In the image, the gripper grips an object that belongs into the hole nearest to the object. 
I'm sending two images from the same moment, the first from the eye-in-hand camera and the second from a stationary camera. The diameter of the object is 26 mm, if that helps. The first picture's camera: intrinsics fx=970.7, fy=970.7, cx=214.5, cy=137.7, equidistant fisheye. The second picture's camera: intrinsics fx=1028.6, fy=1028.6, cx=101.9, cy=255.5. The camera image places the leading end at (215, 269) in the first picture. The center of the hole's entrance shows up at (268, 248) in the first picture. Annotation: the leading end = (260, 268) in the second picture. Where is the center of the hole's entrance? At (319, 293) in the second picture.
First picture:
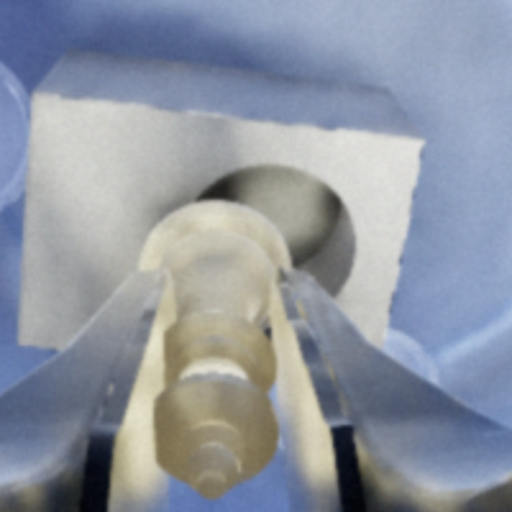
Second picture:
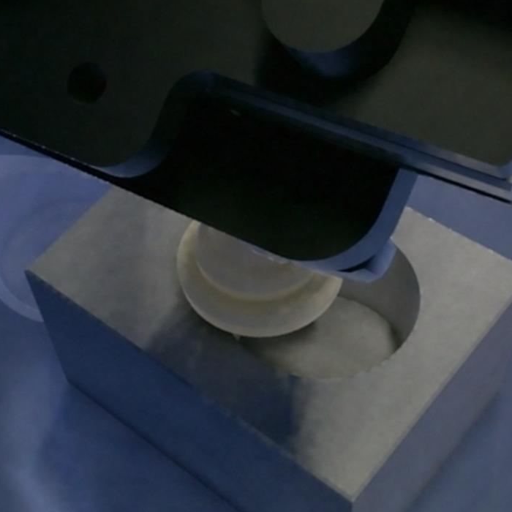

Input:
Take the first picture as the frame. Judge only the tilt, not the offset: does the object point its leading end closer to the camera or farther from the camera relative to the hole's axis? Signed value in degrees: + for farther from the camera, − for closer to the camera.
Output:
-1
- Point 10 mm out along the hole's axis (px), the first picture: (270, 272)
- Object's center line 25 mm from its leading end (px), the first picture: (214, 340)
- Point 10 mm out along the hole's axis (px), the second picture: (319, 256)
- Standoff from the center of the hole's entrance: 4 mm
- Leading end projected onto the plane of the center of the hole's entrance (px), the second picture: (261, 281)
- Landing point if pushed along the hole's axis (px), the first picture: (215, 261)
